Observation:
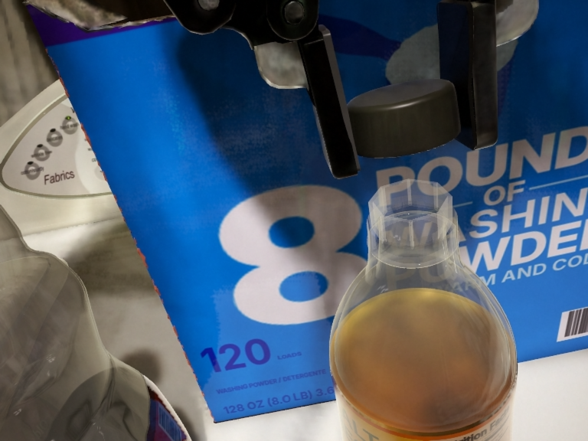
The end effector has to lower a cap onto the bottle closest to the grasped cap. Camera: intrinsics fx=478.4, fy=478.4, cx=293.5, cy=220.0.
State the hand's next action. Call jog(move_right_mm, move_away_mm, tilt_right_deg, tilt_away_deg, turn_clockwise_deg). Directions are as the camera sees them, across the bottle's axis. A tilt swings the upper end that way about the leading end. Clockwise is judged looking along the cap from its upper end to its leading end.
jog(0.3, -0.2, 5, -10, 0)
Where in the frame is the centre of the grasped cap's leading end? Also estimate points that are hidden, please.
(404, 139)
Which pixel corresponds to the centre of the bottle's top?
(409, 198)
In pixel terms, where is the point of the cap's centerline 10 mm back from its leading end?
(399, 104)
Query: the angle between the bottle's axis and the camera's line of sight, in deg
57
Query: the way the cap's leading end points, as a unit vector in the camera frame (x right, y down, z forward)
[0.24, 0.89, 0.39]
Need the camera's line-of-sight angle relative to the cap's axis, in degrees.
74
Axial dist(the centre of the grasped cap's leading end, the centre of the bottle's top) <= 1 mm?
No
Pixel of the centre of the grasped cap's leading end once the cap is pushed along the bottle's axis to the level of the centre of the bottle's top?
(408, 198)
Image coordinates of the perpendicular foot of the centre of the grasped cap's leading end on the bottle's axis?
(405, 139)
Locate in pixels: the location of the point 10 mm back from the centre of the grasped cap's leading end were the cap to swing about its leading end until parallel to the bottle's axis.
(403, 105)
